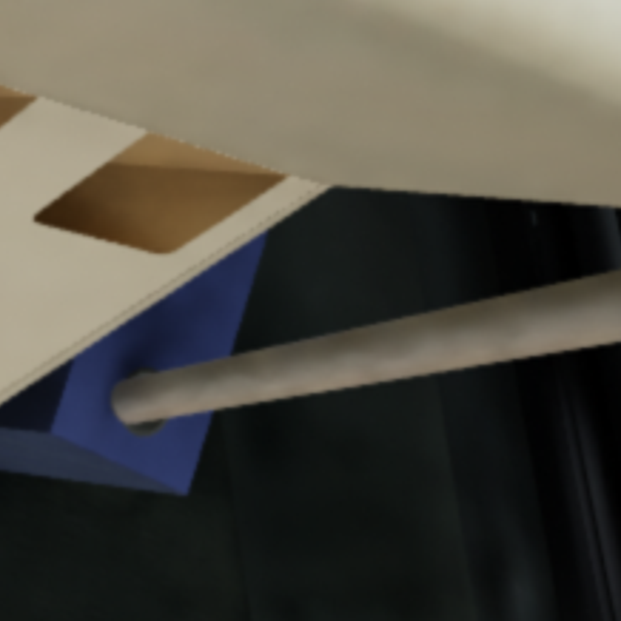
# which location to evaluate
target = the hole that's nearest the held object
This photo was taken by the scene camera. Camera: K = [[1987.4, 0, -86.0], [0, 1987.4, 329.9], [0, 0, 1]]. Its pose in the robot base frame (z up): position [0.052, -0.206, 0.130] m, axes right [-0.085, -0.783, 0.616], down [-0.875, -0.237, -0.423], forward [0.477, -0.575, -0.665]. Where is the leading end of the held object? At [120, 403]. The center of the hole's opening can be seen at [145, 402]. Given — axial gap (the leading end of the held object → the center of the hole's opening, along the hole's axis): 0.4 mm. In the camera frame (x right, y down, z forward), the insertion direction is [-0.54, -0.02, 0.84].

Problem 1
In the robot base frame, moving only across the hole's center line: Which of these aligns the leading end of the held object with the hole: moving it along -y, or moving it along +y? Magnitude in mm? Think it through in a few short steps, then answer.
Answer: Move down in the image ≈ -0.3 mm, along [-0.88, -0.16, -0.45]
Move farther from the camera ≈ 2.9 mm, along [0.11, -0.99, 0.12]
y: -0.3 × -0.16 + 2.9 × -0.99 = -2.8 mm
So: 2.8 mm -y
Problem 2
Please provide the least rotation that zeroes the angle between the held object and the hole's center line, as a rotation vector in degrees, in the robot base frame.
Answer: [-4, -12, -1]
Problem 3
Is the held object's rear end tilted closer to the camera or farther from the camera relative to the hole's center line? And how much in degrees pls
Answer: 6° farther
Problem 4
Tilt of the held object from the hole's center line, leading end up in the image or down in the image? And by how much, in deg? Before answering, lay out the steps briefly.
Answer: Leading end at [120, 403]
30 mm back along its center line: [424, 344]
If it were straight, that would be at [394, 425]
The difference has a component of 84.2 px up in the image
At about 14.42 px/mm, that's 84.2 / 14.42 = 5.8 mm
Its rear end leans asin(5.8 / 30) = 11° that way, so its leading end points down in the image
So: 11° down
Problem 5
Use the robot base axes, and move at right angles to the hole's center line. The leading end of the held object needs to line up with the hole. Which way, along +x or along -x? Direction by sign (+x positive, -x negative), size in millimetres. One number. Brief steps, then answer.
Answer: Move down in the image ≈ -0.3 mm, along [-0.88, -0.16, -0.45]
Move farther from the camera ≈ 2.9 mm, along [0.11, -0.99, 0.12]
x: -0.3 × -0.88 + 2.9 × 0.11 = 0.6 mm
So: +0.6
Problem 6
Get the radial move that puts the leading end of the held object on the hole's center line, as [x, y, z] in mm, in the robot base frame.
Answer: [0.5, -2.8, 0.5]
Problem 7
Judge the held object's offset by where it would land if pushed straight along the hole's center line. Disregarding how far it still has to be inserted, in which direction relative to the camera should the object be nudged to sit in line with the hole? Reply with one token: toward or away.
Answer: away
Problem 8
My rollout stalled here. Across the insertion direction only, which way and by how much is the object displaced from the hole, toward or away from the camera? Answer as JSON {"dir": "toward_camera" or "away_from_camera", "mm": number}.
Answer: {"dir": "toward_camera", "mm": 2.9}
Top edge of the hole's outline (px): [147, 372]
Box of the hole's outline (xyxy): [121, 372, 168, 431]
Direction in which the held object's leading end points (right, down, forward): [-0.63, 0.17, 0.76]
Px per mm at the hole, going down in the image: 12.1
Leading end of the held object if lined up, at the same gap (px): [148, 402]
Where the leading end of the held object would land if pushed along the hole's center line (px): [117, 403]
